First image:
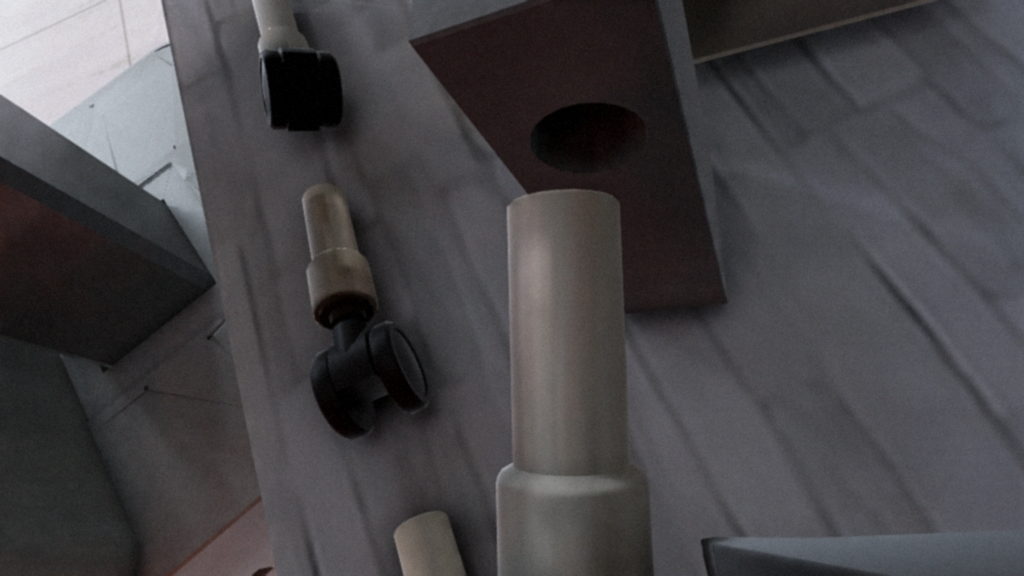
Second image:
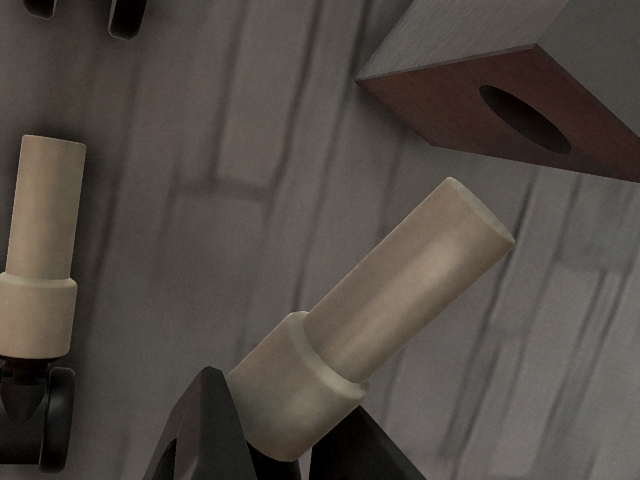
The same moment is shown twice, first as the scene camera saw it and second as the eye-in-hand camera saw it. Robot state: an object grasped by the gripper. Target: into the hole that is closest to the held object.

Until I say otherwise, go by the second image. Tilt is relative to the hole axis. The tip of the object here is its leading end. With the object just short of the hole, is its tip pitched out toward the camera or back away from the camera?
Out toward the camera
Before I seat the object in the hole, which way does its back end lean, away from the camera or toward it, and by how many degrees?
Away from the camera, by 13 degrees.
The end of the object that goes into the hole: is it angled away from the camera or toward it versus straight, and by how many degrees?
Toward the camera, 13°
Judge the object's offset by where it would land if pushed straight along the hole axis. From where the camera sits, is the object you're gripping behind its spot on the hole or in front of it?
In front
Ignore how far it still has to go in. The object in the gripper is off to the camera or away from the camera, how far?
To the camera, 11.7 mm.
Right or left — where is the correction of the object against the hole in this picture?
Left
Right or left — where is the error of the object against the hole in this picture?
Right
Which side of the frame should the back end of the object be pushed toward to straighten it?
Right
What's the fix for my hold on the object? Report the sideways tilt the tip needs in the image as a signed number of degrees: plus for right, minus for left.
-8°
